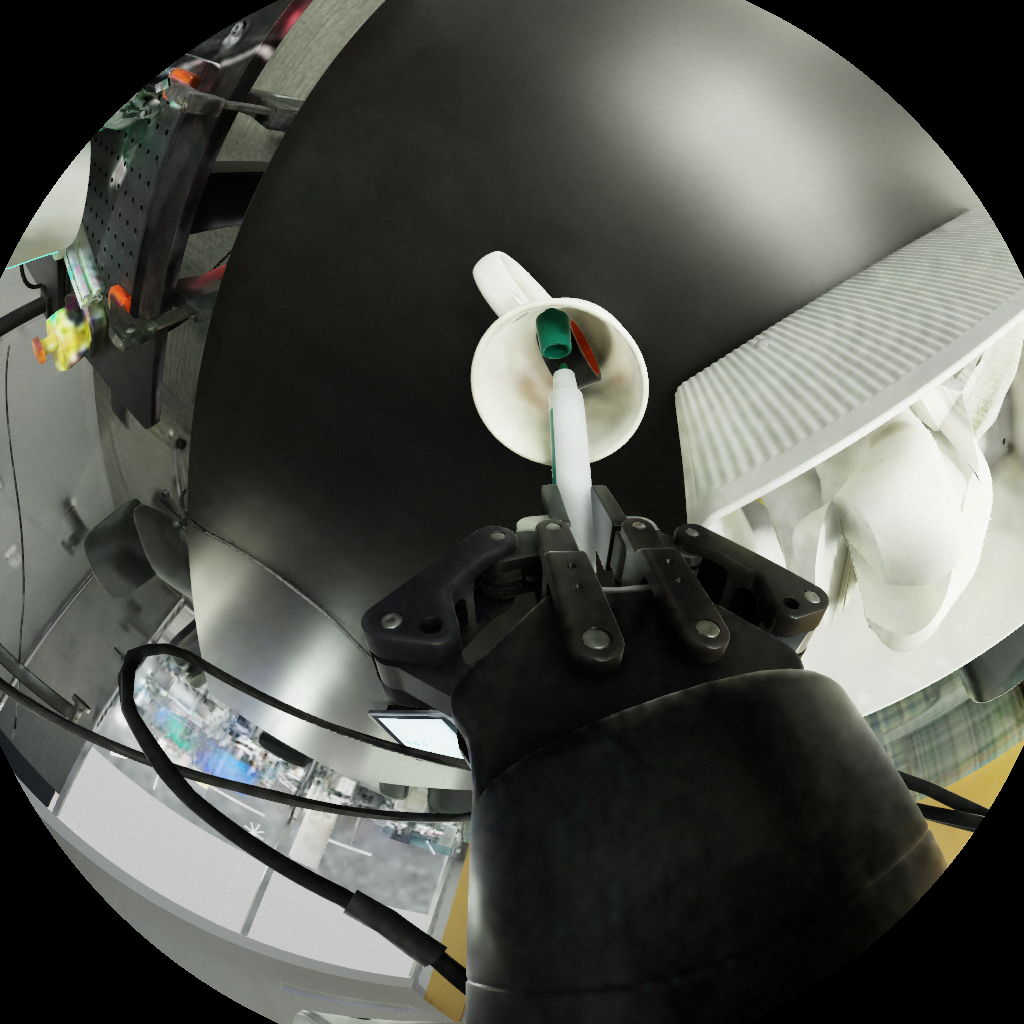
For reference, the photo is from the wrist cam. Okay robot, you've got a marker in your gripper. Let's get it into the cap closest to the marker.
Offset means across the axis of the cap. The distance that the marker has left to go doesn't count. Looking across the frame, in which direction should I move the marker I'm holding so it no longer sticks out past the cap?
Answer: To the left.
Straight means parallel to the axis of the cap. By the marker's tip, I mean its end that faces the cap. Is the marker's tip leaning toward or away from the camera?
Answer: It's leaning away from the camera.
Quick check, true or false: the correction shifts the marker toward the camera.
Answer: True
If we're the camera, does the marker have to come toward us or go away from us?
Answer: toward us
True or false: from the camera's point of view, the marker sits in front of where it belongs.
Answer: False
